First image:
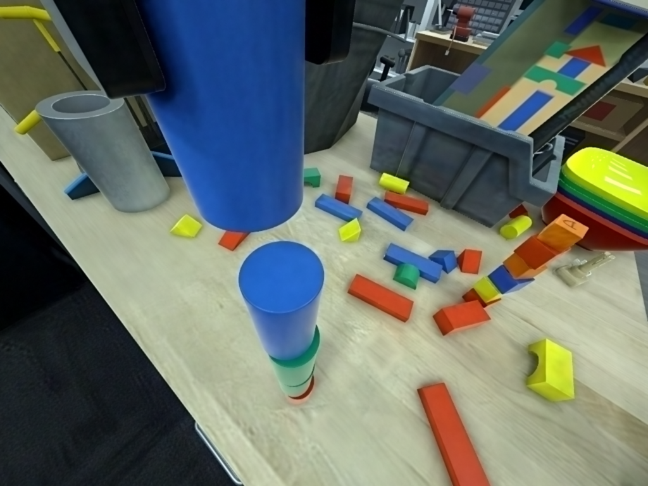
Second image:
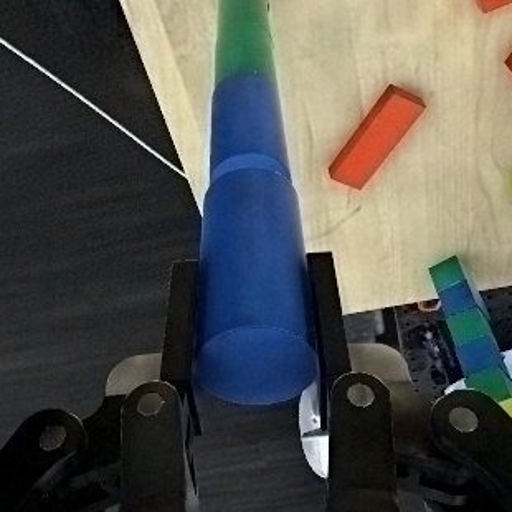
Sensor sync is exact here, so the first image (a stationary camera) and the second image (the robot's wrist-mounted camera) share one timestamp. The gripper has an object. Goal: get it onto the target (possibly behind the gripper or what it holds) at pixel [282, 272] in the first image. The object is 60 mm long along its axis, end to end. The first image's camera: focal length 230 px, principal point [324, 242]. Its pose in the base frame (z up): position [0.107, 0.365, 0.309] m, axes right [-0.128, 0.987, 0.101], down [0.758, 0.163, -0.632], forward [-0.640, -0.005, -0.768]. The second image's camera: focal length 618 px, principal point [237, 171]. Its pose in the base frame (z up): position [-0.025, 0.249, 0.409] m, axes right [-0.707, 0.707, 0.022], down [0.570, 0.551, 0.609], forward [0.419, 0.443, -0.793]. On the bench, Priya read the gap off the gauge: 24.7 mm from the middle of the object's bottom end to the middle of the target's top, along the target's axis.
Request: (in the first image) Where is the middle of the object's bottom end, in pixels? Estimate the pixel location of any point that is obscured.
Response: [252, 195]
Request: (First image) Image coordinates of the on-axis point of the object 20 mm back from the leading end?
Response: [237, 124]
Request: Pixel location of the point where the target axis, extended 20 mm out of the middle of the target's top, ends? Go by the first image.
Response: [279, 234]
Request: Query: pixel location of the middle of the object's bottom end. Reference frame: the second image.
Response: [251, 204]
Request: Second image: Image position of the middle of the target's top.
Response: [250, 187]
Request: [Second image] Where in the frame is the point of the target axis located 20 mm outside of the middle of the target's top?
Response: [252, 225]
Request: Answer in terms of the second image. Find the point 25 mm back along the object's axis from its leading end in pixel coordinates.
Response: [253, 262]
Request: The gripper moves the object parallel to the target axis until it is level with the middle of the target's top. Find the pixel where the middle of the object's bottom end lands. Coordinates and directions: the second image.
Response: [248, 157]
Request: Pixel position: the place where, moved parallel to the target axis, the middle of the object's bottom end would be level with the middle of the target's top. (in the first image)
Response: [261, 248]
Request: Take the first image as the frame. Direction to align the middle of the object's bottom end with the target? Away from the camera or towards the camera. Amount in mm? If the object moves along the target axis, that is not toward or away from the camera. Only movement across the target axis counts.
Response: 11.7 mm towards
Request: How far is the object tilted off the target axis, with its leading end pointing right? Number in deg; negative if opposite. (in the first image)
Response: 1
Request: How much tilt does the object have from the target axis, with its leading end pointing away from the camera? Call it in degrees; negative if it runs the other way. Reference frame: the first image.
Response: -1
